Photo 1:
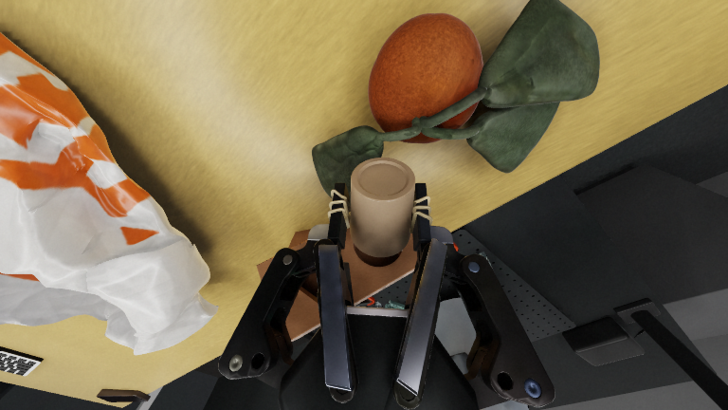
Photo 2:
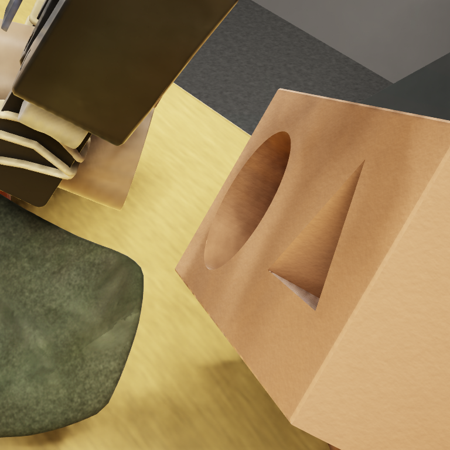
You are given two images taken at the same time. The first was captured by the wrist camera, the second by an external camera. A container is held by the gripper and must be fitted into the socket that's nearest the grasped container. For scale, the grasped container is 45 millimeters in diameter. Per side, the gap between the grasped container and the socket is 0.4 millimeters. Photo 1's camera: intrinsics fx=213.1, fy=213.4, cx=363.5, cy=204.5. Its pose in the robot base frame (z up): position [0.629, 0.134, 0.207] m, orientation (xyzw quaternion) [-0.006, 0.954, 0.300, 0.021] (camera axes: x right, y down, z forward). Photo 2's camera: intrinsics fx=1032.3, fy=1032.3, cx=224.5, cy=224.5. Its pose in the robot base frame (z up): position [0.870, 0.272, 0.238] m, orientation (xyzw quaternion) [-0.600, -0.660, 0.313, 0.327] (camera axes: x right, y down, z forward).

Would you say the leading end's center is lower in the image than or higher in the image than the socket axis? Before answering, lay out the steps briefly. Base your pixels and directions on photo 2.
Leading end at [143, 134], socket at [245, 199]
Gap along the axis ≈ 36.0 mm
Pushed straight in, it lands at [249, 195]
Its miss has a component of 5.7 px toward the top of the picture
Scale that way ≈ 3.43 px/mm
Offset = 5.7 / 3.43 = 1.7 mm
So: higher

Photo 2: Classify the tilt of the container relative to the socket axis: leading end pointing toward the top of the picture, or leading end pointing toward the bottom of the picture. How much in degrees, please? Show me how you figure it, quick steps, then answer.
Leading end at [143, 134]
30 mm back along its center line: [39, 102]
If it were straight, that would be at [48, 80]
The difference has a component of 24.0 px toward the bottom of the picture
At about 3.63 px/mm, that's 24.0 / 3.63 = 6.6 mm
Its tail end leans asin(6.6 / 30) = 13° that way, so its leading end points toward the top of the picture
So: up, 13°

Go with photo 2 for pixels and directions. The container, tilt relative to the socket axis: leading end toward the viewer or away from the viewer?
toward
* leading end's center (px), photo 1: [380, 230]
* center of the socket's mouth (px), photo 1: [378, 240]
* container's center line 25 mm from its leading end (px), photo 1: [381, 209]
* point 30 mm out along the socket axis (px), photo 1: [379, 230]
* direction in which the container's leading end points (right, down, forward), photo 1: [0.03, 0.64, 0.76]
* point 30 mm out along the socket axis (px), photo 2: [157, 149]
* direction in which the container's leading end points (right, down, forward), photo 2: [0.95, 0.28, 0.15]
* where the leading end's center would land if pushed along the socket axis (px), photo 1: [378, 243]
